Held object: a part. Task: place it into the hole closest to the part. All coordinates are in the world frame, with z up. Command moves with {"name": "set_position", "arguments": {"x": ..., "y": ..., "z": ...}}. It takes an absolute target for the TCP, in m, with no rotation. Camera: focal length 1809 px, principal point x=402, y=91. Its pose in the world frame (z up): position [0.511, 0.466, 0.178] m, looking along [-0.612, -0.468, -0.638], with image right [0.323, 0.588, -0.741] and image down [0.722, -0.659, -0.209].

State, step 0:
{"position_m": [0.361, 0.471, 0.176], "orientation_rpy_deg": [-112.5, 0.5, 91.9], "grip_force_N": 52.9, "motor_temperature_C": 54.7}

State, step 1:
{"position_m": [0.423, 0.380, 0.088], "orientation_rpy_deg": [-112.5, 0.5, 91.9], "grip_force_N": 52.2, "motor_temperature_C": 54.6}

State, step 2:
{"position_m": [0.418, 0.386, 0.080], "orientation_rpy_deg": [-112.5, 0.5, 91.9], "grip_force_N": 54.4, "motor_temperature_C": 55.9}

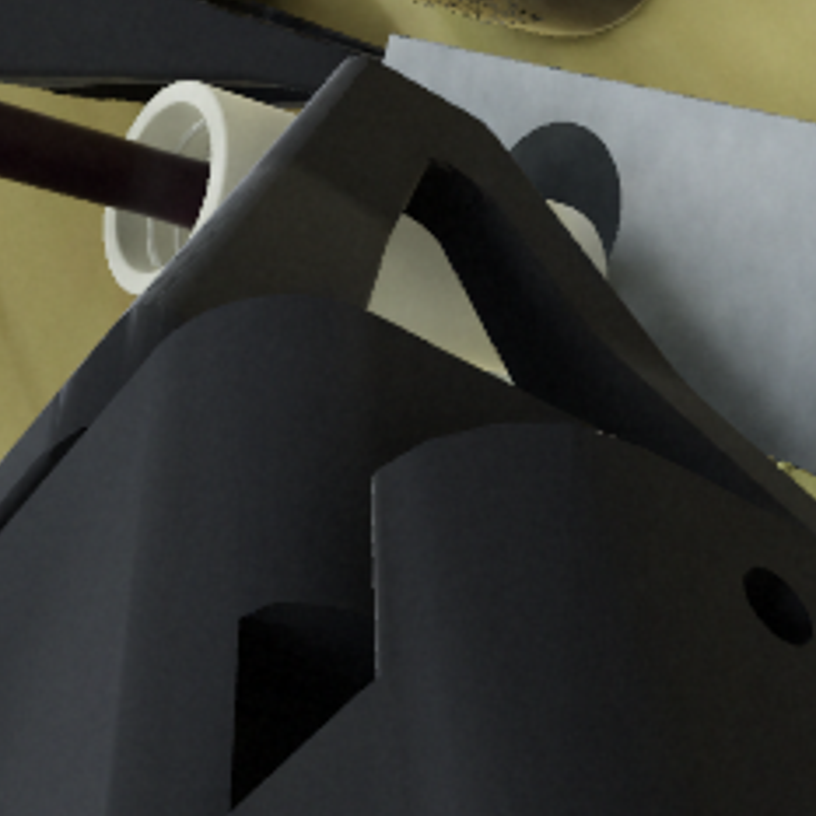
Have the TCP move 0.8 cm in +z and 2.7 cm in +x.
{"name": "set_position", "arguments": {"x": 0.445, "y": 0.386, "z": 0.088}}
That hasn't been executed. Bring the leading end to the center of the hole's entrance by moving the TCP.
{"name": "set_position", "arguments": {"x": 0.411, "y": 0.389, "z": 0.078}}
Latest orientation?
[-112.5, 0.5, 91.9]
